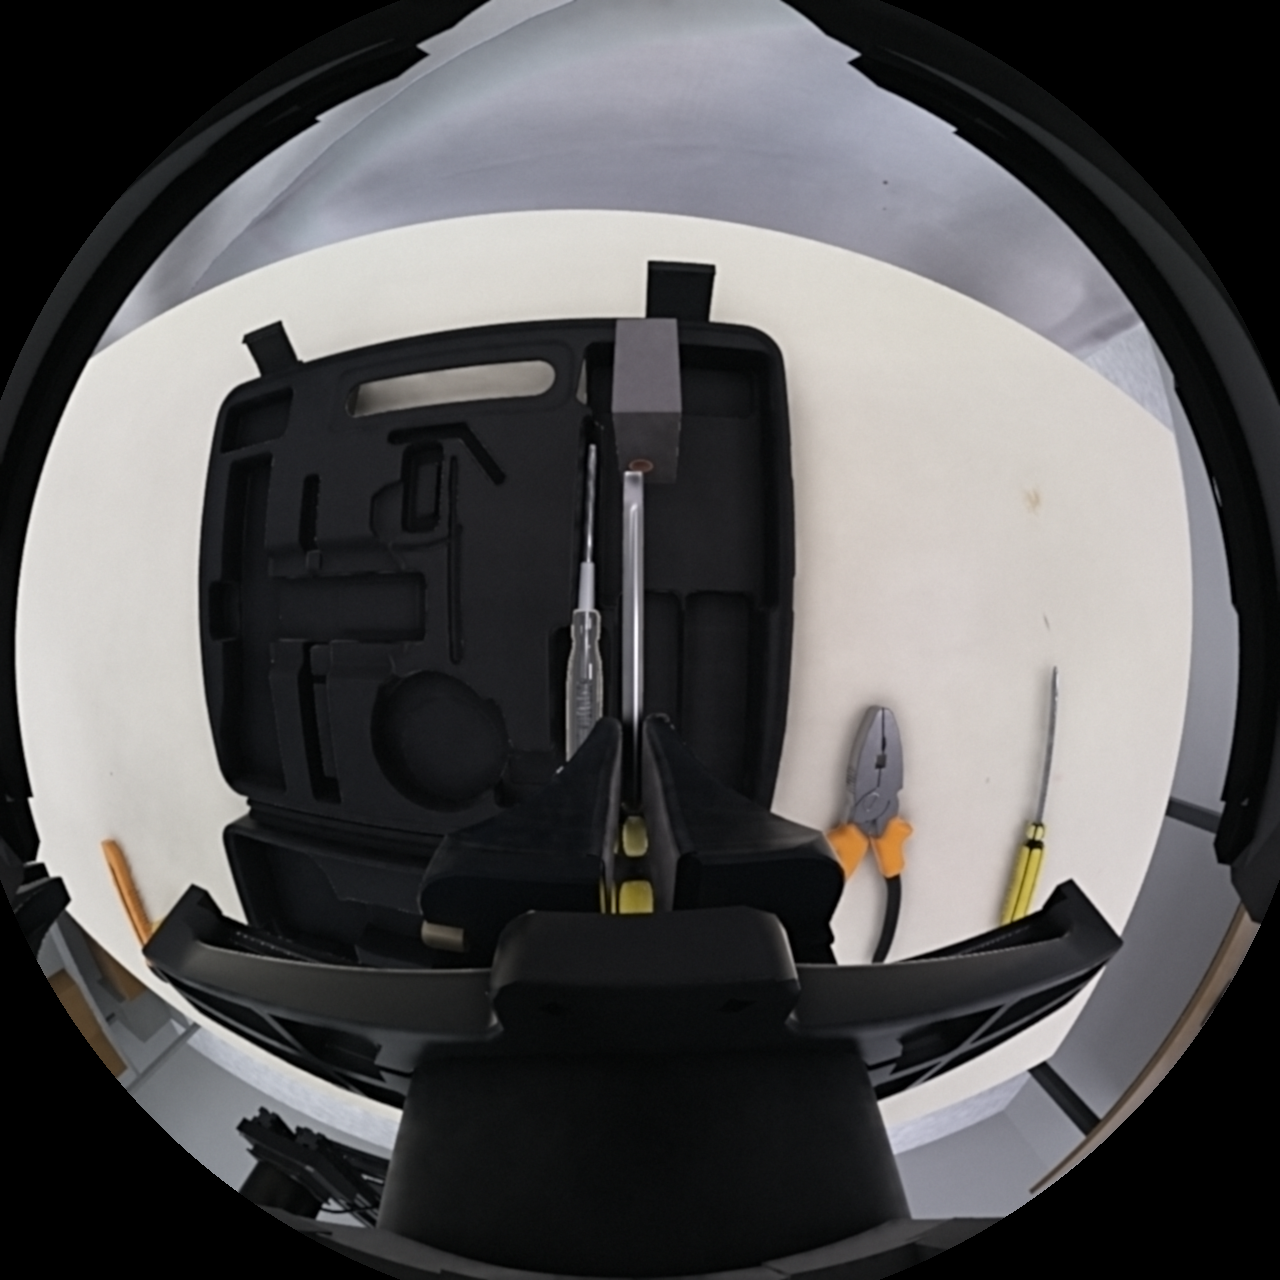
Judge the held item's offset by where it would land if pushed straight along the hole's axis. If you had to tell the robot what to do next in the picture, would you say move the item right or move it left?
I'd say move it right.

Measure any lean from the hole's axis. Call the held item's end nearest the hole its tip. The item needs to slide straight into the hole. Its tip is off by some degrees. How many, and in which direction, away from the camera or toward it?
10.1 degrees, toward the camera.

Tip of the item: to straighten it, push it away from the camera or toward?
Away

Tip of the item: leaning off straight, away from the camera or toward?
Toward

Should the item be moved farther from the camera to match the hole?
Yes
